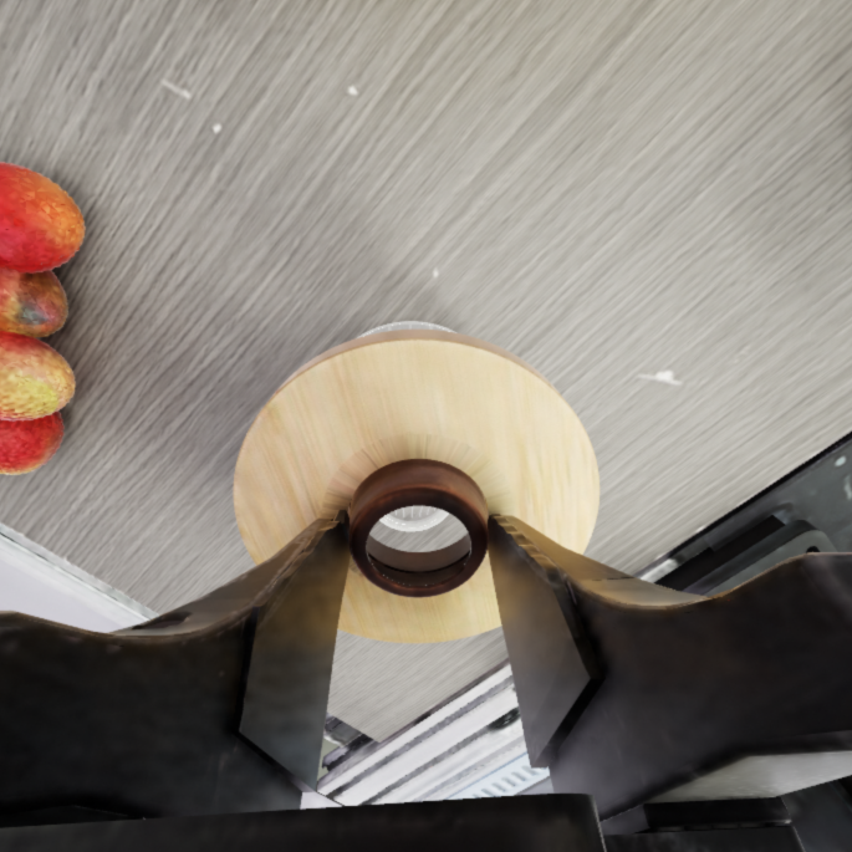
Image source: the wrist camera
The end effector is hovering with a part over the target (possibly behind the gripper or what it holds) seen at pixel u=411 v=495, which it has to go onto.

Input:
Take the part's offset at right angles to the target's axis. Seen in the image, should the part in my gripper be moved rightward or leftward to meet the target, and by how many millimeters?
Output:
Leftward, 2.7 mm

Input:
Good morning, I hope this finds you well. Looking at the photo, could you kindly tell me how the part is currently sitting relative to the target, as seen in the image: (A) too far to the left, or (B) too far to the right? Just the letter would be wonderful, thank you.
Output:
B

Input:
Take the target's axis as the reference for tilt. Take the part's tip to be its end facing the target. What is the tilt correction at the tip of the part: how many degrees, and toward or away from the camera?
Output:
2° away from the camera

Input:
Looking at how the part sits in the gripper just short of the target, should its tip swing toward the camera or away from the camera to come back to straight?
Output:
Its tip should swing 2° away from the camera.
